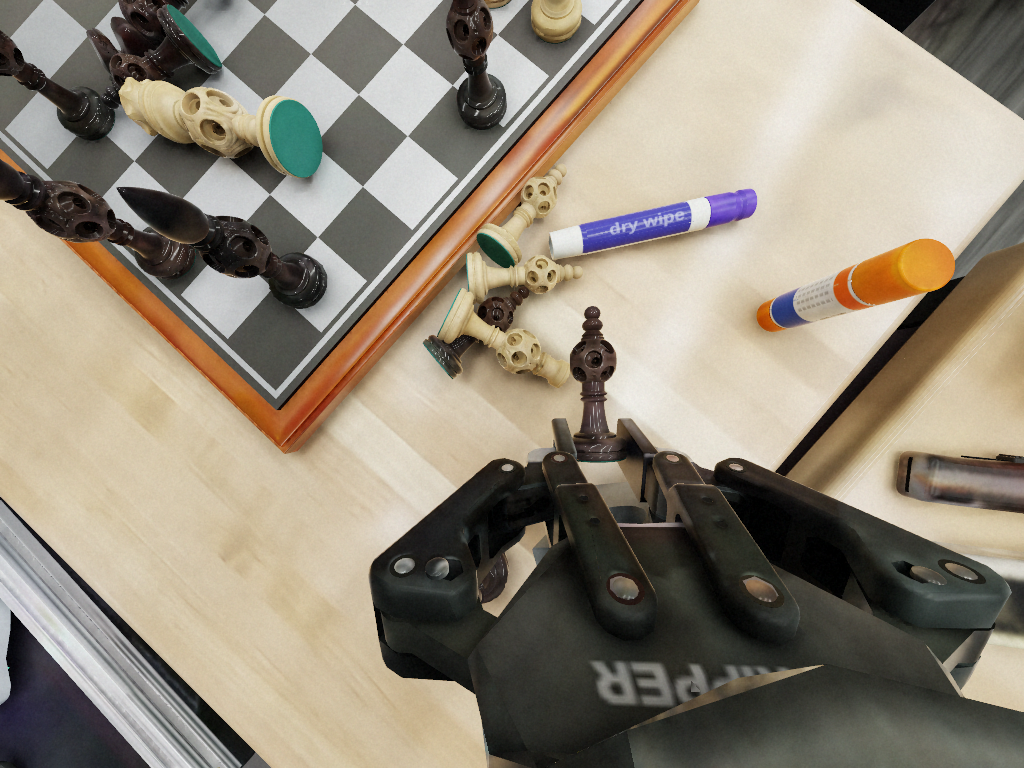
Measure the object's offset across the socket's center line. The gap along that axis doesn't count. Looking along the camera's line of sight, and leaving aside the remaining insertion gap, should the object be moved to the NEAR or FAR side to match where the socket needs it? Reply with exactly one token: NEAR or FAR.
NEAR
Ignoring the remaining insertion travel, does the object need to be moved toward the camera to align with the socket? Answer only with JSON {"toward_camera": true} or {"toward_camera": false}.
{"toward_camera": true}
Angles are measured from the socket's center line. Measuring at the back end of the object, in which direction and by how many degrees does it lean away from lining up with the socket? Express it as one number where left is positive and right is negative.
-14°
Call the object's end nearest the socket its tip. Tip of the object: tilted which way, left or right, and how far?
14° to the left
